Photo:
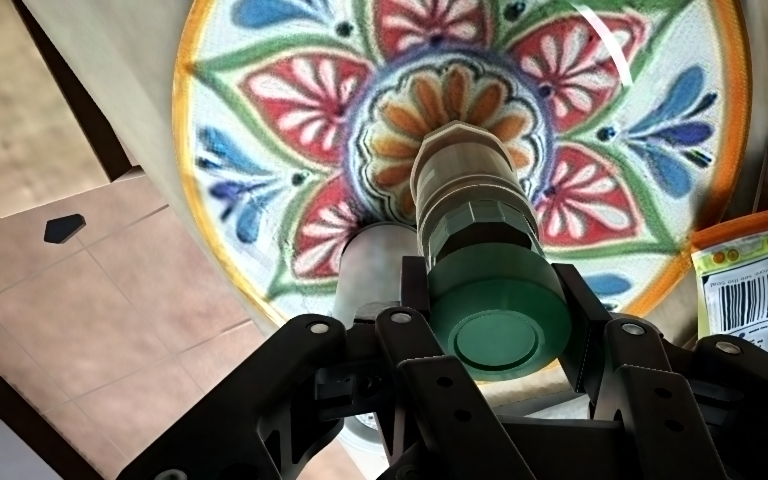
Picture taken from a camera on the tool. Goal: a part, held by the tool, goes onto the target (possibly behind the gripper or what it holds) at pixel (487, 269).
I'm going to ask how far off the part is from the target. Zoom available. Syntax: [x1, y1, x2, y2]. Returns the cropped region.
[340, 220, 590, 470]
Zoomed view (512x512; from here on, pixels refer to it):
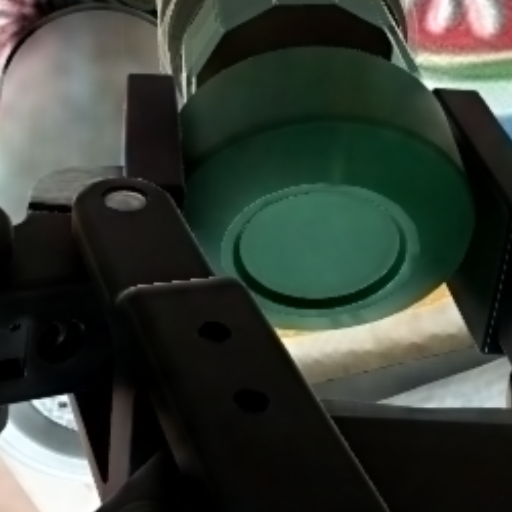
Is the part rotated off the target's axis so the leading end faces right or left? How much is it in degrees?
5° right
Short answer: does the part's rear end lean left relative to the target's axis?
yes
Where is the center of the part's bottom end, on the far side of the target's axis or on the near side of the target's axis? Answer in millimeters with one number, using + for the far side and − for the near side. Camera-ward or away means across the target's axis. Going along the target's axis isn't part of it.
4.6
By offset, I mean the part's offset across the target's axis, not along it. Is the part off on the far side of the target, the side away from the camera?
Yes
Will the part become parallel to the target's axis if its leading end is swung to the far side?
yes
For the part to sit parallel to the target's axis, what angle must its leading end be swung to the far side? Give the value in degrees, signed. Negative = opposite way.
11
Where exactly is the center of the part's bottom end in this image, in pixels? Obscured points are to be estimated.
(305, 155)
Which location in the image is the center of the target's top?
(301, 102)
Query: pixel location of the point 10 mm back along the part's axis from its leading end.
(312, 206)
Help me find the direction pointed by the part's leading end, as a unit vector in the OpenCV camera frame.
[0.06, -0.61, 0.79]
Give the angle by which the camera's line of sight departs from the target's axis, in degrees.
30
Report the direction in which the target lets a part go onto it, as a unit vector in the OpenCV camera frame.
[0.04, -0.43, 0.90]
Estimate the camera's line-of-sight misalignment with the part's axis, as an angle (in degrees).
43
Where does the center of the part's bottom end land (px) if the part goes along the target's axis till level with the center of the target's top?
(299, 130)
